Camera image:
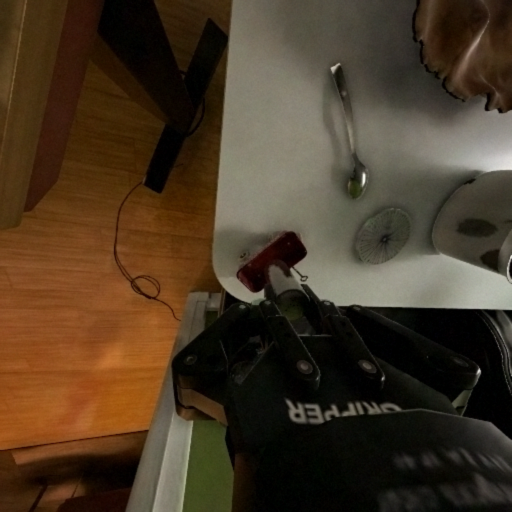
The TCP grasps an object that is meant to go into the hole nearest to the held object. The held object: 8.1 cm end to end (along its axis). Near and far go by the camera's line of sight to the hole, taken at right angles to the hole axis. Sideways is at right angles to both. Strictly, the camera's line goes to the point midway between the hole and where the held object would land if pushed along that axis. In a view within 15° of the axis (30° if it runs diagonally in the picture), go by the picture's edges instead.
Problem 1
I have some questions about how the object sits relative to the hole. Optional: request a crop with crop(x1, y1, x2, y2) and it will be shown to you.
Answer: crop(170, 160, 340, 330)
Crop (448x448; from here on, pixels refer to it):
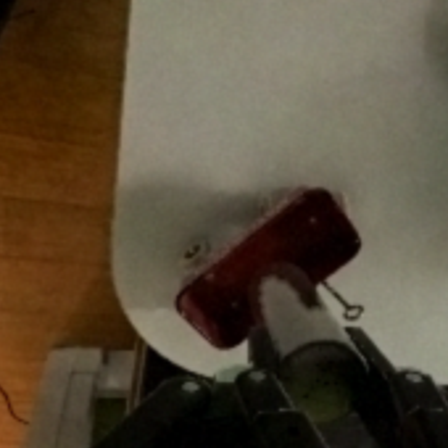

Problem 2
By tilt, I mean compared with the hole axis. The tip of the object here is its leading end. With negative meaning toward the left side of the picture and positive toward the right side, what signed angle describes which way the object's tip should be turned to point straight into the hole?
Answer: -2°

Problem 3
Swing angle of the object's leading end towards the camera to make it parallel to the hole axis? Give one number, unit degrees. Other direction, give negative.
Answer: 11

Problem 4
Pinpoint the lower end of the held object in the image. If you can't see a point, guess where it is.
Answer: [278, 291]

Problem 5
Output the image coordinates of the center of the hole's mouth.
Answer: [269, 274]

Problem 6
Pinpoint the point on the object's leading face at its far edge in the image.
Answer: [293, 316]

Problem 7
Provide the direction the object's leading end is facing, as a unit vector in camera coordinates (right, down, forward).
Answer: [-0.05, -0.28, 0.96]

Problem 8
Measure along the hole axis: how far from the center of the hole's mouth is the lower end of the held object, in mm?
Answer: Can't tell exactly at this size: probably 3 to 28 mm. A closer look would settle it.

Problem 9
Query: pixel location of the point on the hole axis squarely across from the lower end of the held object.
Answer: [279, 291]

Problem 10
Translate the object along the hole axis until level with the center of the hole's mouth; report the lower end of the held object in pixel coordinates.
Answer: [269, 274]
